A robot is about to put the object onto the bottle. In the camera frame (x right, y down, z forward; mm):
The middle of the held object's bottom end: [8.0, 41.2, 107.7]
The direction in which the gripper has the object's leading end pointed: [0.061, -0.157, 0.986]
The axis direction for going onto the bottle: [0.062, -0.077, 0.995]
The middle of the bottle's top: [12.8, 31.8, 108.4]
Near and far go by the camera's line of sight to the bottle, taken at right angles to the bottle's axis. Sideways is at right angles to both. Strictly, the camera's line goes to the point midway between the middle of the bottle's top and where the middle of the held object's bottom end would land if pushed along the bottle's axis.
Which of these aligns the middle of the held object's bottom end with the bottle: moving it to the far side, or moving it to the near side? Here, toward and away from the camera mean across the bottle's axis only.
near side

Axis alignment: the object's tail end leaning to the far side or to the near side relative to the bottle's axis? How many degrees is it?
far side, 5 degrees

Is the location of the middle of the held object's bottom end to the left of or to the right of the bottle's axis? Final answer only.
left
